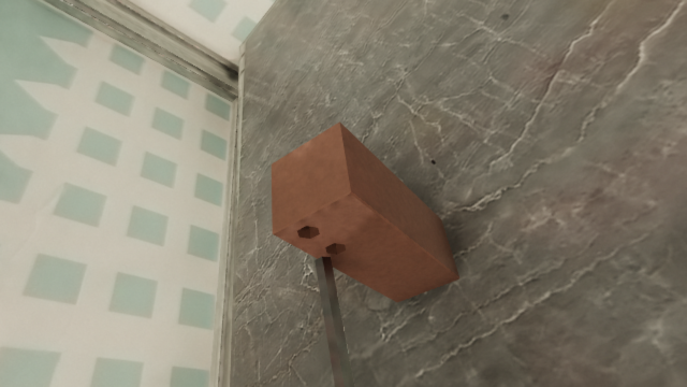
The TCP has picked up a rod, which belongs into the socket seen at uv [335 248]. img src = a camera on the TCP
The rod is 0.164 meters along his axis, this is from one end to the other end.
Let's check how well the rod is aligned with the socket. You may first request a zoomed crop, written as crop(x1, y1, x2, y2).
crop(250, 230, 400, 380)
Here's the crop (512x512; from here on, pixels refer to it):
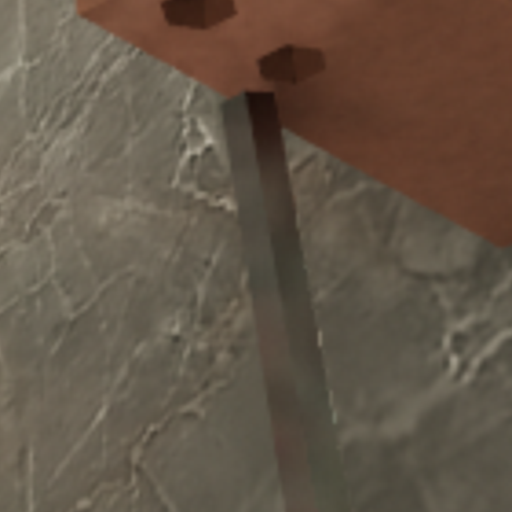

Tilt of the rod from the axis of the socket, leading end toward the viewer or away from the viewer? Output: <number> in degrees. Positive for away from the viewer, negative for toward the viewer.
1

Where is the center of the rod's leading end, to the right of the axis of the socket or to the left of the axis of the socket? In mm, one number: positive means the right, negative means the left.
-3.9

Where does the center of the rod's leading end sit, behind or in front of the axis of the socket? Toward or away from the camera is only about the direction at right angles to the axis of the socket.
Behind

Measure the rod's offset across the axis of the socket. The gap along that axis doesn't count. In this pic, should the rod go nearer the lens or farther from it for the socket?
Nearer

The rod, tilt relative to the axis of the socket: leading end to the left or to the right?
Left
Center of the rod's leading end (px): (249, 105)
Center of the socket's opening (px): (291, 64)
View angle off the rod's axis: 60°
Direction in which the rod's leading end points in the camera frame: [-0.18, -0.77, 0.62]
